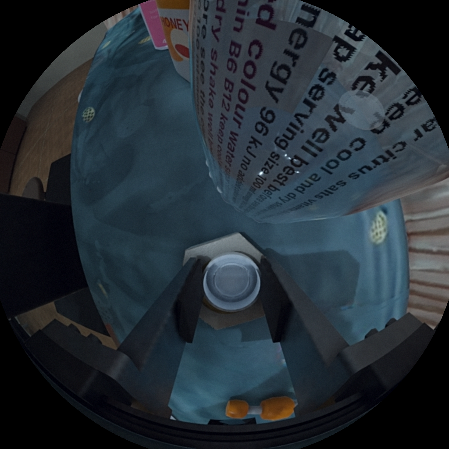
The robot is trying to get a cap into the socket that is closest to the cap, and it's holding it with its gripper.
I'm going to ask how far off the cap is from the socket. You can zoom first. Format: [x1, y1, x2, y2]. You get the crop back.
[150, 190, 290, 330]
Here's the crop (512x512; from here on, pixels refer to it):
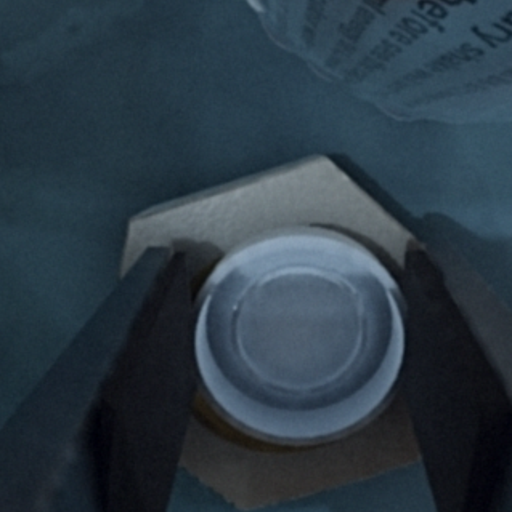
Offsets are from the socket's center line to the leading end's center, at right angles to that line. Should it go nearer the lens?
No
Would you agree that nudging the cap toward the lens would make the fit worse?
Yes
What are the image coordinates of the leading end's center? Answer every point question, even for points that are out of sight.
(299, 324)
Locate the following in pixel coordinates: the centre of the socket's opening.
(281, 354)
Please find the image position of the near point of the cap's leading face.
(293, 225)
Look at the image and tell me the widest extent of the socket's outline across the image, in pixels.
212 px
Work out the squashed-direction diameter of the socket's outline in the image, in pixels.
193 px
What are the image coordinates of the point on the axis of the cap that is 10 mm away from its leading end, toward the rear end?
(299, 342)
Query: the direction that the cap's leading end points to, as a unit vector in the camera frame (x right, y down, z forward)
[0.03, 0.04, 1.00]
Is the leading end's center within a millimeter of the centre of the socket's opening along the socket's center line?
yes
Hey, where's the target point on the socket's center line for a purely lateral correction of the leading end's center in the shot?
(281, 355)
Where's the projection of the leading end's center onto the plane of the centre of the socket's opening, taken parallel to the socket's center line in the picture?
(298, 322)
